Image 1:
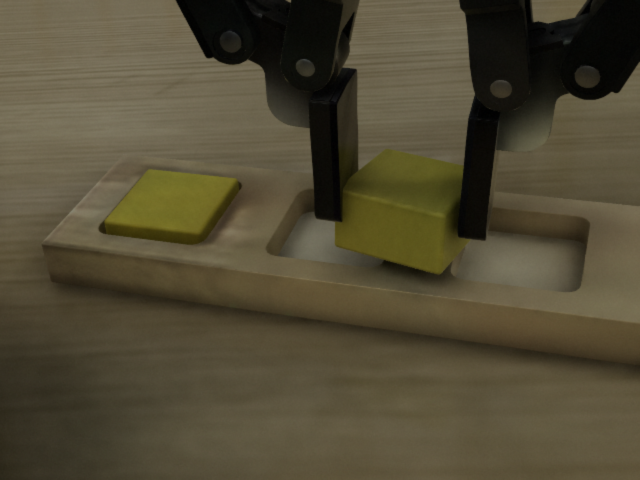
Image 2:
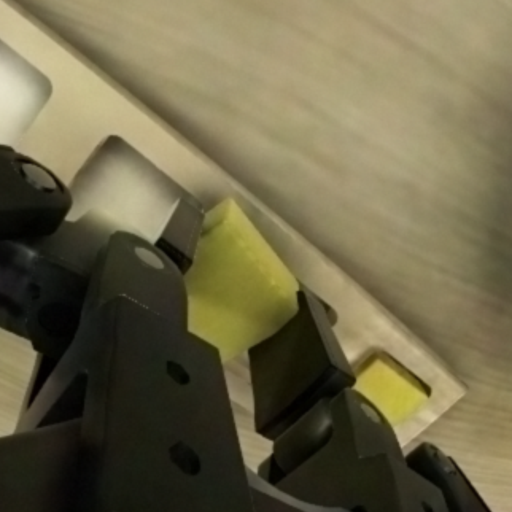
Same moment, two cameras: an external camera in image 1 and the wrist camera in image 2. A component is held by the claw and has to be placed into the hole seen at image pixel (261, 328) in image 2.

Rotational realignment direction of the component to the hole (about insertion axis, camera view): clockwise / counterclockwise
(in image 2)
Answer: counterclockwise
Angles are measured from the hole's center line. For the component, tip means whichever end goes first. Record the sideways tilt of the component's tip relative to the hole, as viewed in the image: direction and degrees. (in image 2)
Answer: Right, 6°
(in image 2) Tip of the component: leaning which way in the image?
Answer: Right
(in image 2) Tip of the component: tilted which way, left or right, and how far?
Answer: 6° to the right
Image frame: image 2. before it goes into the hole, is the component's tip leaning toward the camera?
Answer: yes
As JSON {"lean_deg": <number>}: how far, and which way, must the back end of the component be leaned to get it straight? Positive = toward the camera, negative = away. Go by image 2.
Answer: {"lean_deg": 2}
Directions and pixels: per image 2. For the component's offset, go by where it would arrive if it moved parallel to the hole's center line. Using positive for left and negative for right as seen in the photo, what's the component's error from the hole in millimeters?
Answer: +10 mm
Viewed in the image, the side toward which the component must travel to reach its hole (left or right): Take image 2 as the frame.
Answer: Right
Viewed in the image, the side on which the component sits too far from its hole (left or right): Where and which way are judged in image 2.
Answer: Left
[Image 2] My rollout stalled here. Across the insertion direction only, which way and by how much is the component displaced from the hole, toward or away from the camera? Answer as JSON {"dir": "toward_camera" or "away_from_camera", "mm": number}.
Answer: {"dir": "toward_camera", "mm": 22}
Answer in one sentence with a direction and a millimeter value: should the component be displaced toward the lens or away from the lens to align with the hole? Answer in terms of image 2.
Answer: It should be displaced 22 mm away from the lens.
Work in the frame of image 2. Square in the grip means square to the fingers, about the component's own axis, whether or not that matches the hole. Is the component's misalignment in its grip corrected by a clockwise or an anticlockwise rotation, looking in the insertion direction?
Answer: Anticlockwise
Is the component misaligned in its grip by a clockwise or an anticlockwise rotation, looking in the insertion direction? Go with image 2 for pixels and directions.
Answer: Clockwise
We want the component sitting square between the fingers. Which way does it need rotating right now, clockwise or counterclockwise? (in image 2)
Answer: It needs rotating counterclockwise, by 14°.
